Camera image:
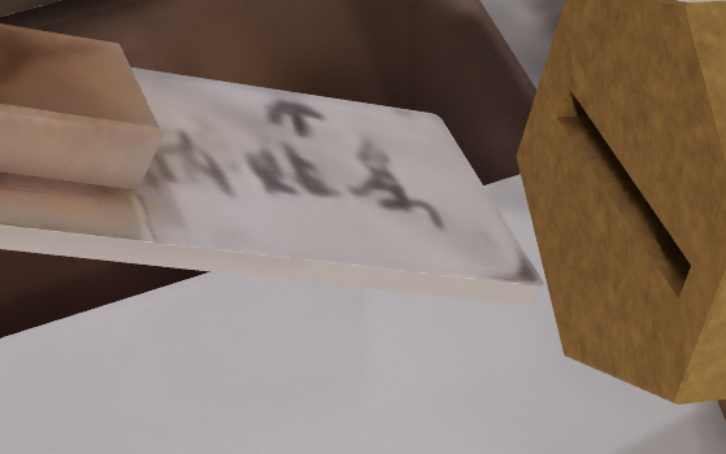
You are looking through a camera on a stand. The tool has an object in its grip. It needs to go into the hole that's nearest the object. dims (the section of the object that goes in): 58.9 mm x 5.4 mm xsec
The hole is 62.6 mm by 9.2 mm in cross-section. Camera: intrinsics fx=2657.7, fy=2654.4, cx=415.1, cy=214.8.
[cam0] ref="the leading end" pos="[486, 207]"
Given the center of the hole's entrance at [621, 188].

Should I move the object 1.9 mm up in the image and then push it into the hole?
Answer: Not yet. Swing the object's tail end 10 degrees down in the image and 8 degrees away from the camera, pivoting on its leading end. Then make that move, and guide it straight in.
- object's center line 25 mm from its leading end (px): [387, 194]
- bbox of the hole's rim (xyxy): [556, 84, 691, 298]
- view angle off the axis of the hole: 60 degrees
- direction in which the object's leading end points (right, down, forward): [0.83, 0.11, 0.54]
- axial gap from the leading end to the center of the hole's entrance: 33.2 mm
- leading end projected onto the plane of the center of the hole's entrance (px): [622, 197]
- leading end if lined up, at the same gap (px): [485, 198]
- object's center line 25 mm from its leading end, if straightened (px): [379, 216]
